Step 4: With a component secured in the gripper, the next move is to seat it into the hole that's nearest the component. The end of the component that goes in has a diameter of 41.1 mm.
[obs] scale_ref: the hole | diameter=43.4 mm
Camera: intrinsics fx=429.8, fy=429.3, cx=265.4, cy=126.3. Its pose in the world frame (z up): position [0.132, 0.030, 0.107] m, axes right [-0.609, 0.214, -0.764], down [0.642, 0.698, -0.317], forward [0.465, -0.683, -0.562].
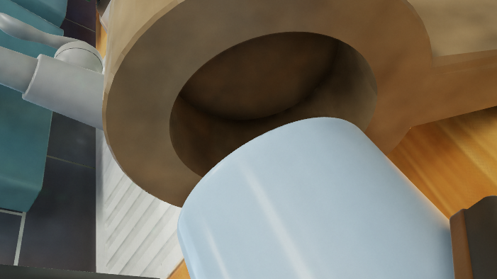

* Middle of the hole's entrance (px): [276, 122]
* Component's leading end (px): [273, 189]
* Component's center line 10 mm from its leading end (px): [301, 234]
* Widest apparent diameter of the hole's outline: 214 px
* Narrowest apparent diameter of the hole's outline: 147 px
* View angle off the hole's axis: 46.8°
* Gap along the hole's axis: 15.1 mm
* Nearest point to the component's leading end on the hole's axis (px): [295, 179]
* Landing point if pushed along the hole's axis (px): [257, 131]

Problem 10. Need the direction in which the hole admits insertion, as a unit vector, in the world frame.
[0.00, -1.00, 0.00]

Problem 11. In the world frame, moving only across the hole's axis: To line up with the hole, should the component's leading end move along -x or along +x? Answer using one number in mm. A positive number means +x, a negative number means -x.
-3.9

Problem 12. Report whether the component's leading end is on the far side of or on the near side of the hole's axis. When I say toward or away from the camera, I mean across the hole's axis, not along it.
Far side

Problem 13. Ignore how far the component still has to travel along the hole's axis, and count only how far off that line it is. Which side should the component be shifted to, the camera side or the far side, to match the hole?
The camera side, 0.8 mm.

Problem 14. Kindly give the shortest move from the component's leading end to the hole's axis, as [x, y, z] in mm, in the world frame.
[-3.9, 0.0, -2.1]

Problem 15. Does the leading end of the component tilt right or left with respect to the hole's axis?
Left

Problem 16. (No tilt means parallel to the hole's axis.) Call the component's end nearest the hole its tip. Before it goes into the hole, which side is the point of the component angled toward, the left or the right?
It's angled toward the left.

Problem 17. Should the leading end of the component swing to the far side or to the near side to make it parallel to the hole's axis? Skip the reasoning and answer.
Far side

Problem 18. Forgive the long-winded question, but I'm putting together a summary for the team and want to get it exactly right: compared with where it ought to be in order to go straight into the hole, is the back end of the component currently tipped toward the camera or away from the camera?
Away
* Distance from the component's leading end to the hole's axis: 4.5 mm
